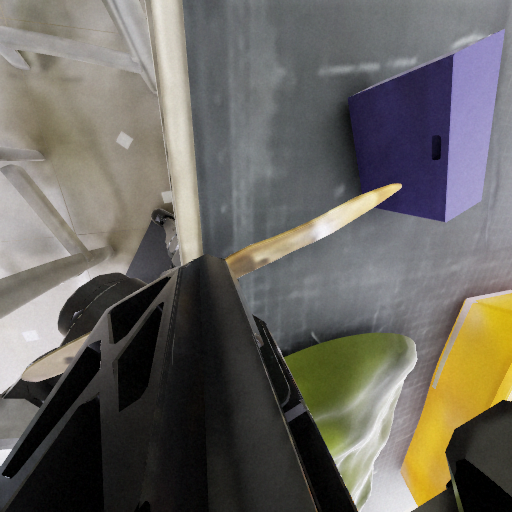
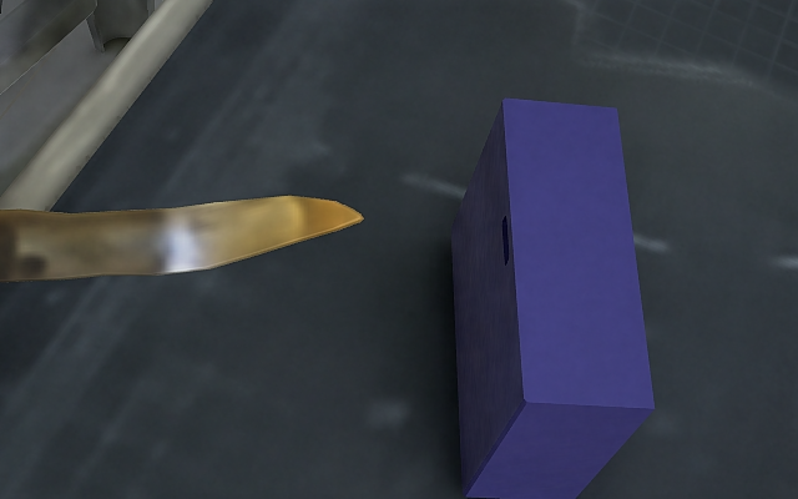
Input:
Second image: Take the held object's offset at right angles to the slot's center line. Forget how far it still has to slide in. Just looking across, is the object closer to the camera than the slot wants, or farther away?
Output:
closer

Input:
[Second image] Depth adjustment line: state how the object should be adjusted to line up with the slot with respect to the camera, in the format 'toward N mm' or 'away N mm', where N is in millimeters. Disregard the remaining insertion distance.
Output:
away 8.2 mm

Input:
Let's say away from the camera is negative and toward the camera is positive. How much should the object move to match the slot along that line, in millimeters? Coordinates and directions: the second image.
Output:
-8.2 mm

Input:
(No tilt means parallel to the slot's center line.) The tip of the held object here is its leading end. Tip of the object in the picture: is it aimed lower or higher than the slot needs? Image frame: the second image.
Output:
higher

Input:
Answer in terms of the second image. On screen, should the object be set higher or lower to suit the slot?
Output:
lower

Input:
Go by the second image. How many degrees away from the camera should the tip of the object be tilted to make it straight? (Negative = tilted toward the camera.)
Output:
7°

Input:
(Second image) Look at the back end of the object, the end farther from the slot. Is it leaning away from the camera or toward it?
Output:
Away
